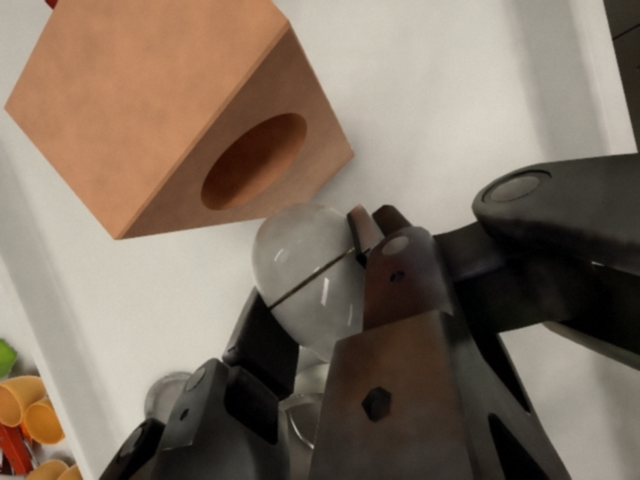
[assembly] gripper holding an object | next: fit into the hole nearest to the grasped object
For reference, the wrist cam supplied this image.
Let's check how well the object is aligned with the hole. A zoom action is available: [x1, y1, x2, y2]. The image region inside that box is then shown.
[80, 40, 460, 420]
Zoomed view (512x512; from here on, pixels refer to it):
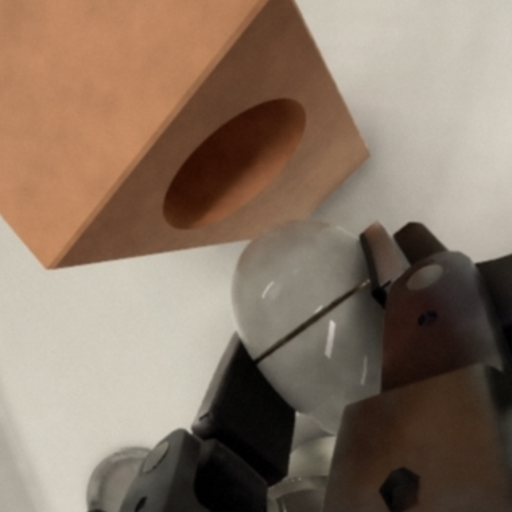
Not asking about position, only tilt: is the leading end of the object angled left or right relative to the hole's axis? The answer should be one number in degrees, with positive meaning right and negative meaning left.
5
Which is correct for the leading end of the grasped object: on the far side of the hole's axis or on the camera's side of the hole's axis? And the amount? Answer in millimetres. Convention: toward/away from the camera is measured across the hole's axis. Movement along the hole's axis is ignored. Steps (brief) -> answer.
Leading end at (263, 234), hole at (240, 171)
Gap along the axis ≈ 12.3 mm
Pushed straight in, it lands at (232, 199)
Its miss has a component of 15.9 px away from the camera
Scale that way ≈ 1.55 px/mm
Offset = 15.9 / 1.55 = 10.3 mm
Answer: 10.3 mm to the far side
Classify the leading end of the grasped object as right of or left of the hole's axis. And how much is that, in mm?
6.0 mm left
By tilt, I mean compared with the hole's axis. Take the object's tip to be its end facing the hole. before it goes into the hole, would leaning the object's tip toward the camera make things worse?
no
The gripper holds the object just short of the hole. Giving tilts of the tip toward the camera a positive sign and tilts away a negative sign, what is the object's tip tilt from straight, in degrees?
-3°
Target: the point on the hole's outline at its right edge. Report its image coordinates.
(305, 115)
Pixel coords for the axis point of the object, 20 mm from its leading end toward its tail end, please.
(307, 296)
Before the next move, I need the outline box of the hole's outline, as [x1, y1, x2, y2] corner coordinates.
[163, 99, 305, 229]
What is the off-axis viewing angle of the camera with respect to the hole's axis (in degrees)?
68
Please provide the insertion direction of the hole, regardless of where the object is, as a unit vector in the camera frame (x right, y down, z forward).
[-0.66, -0.75, 0.04]
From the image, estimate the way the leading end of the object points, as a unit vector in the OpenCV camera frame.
[-0.59, -0.80, 0.10]
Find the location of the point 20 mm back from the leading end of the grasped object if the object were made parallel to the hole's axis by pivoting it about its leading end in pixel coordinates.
(313, 292)
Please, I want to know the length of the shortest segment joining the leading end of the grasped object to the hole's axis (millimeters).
11.9
